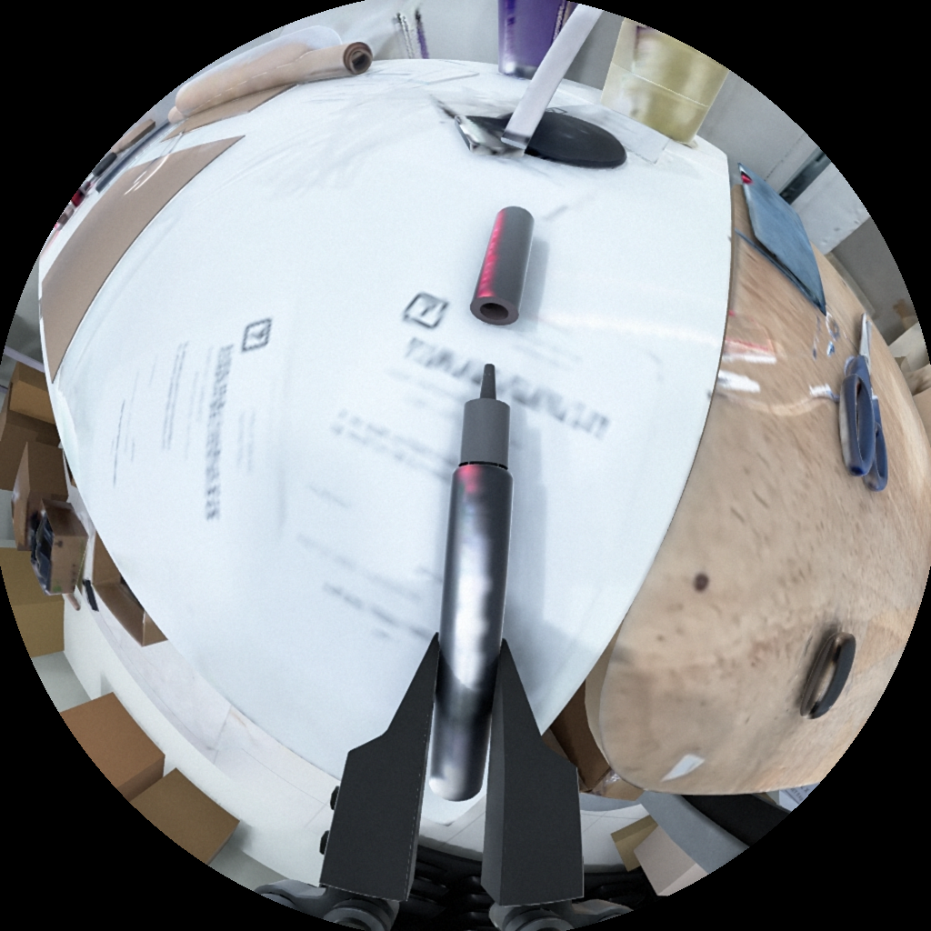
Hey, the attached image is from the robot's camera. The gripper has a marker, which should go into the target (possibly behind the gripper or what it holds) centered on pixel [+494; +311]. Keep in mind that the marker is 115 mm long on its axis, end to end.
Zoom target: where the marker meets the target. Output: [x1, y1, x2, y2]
[360, 250, 610, 500]
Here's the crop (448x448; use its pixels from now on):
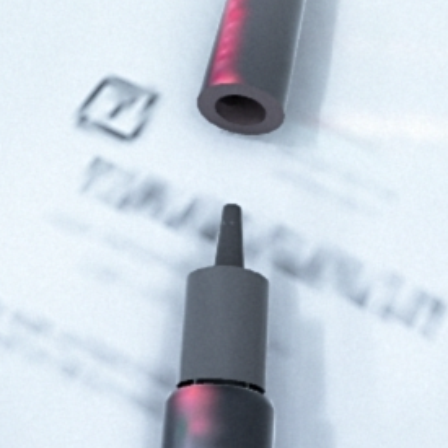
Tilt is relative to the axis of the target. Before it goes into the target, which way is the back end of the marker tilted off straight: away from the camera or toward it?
The back end is tilted 6° toward the camera.
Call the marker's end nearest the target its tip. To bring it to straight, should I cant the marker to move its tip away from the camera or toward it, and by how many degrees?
Tip toward the camera, 6°
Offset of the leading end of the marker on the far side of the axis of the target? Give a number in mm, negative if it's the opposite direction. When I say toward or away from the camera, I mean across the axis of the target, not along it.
-6.8
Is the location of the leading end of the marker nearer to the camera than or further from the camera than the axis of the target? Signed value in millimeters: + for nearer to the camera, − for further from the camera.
6.8
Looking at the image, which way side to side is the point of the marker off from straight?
Left
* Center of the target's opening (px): (240, 110)
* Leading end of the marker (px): (232, 206)
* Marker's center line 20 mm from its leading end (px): (224, 335)
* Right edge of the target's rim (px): (266, 116)
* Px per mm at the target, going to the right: 5.9
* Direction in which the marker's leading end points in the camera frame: [0.08, -0.97, 0.23]
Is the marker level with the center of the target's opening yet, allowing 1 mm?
No
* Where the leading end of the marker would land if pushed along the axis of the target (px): (257, 90)
